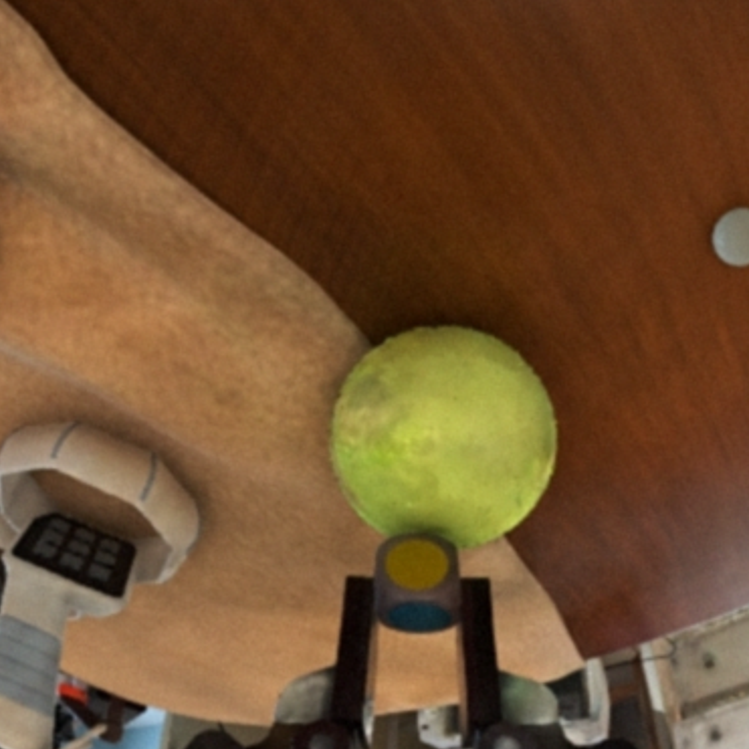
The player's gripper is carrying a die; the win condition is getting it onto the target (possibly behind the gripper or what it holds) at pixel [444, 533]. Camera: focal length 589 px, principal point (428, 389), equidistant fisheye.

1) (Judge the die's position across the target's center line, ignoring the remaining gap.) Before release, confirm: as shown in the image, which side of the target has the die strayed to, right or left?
Left

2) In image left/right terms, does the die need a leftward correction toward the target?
No

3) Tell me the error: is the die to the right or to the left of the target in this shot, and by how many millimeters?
To the left, 7 millimeters

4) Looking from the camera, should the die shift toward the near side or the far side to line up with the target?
Near side

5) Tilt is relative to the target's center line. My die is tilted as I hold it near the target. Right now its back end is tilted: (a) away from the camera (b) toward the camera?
b
